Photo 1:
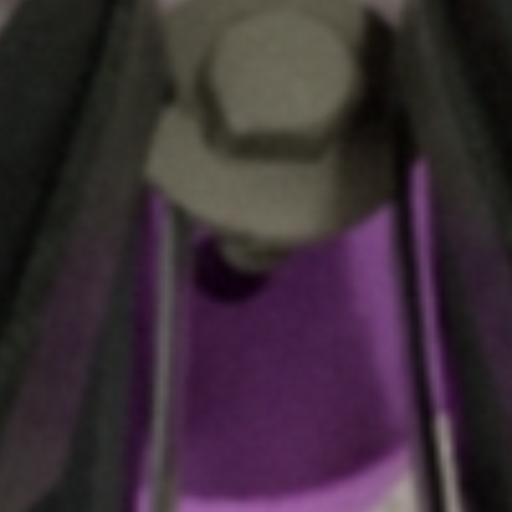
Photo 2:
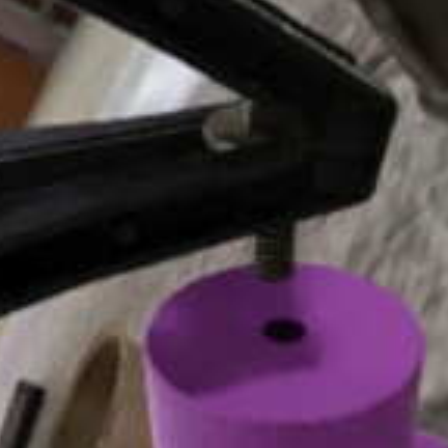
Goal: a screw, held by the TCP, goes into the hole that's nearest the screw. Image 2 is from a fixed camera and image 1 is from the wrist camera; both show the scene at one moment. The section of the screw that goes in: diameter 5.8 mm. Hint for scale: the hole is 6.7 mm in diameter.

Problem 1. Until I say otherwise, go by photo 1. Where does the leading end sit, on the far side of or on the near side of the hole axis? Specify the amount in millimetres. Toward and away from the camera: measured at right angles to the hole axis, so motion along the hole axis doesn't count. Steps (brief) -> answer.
Photo 1: leading end at (255, 241), hole at (230, 266)
Photo 2: leading end at (273, 276), hole at (284, 330)
Let g be the gap along the axis, d the offset away from photo 1's camera, and s the offset to the right in photo 1
s ≈ 1.6 mm
In photo 1 it looks 2.2 mm out along the axis: 0.37 g + 0.93 d - 0.02 s = 2.2
In photo 2 it looks 7.6 mm out along the axis: 0.83 g + 0.03 d - 0.56 s = 7.6
Solving: g = 10.3 mm, d = -1.7 mm
Final answer: Near side, 1.7 mm
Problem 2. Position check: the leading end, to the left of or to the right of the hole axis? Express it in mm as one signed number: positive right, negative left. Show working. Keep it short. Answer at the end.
Leading end at (255, 241), hole at (230, 266)
Gap along the axis ≈ 10.3 mm
Pushed straight in, it lands at (247, 288)
Its miss has a component of 20.5 px right
Scale that way ≈ 12.52 px/mm
Offset = 20.5 / 12.52 = 1.6 mm
Final answer: 1.6
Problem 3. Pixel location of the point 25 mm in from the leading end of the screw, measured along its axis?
(279, 82)
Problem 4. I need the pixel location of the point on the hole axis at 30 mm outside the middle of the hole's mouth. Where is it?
(249, 100)
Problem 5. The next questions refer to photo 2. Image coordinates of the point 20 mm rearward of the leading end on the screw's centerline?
(279, 143)
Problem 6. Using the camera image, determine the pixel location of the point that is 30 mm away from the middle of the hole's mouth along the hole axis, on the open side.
(289, 140)
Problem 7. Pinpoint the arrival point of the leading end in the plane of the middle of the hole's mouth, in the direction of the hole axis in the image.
(273, 337)
